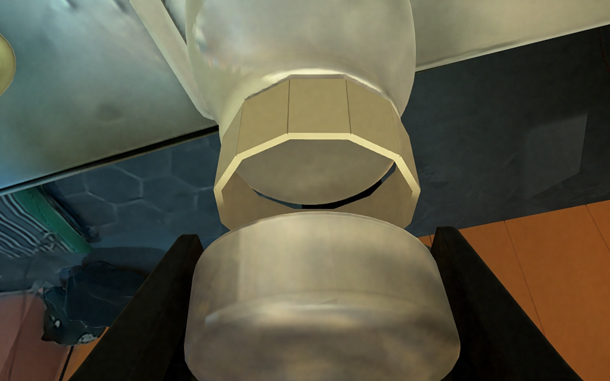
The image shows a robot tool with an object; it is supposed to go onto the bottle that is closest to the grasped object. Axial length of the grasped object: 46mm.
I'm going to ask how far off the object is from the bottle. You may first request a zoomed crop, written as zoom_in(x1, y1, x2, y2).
zoom_in(140, 31, 490, 381)
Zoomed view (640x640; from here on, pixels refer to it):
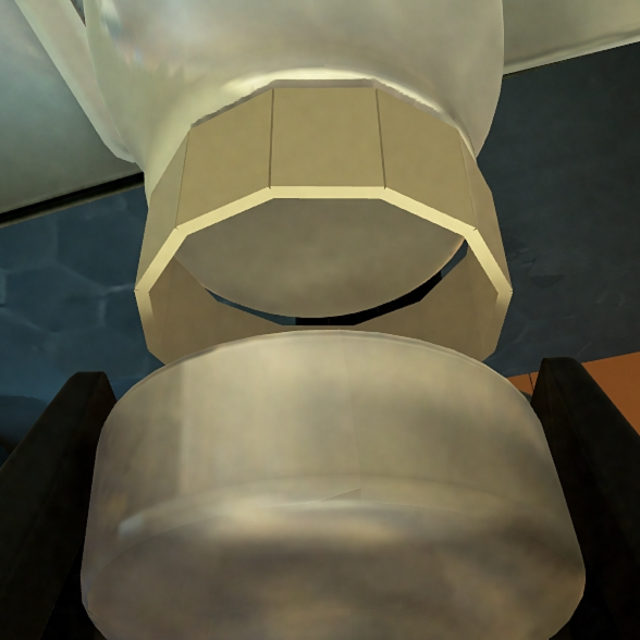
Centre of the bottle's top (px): (322, 321)
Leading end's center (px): (319, 454)
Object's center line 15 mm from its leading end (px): (319, 601)
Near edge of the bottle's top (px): (321, 182)
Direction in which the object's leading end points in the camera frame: [0.02, -0.75, 0.66]
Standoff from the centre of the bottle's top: 12.1 mm
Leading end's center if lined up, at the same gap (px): (324, 420)
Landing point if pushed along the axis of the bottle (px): (318, 357)
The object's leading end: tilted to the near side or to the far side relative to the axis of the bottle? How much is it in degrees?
Far side, 1°
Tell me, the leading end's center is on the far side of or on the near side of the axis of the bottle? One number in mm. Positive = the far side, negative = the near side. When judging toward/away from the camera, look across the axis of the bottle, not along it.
6.3
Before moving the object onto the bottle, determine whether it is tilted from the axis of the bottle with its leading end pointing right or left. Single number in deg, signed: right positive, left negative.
1
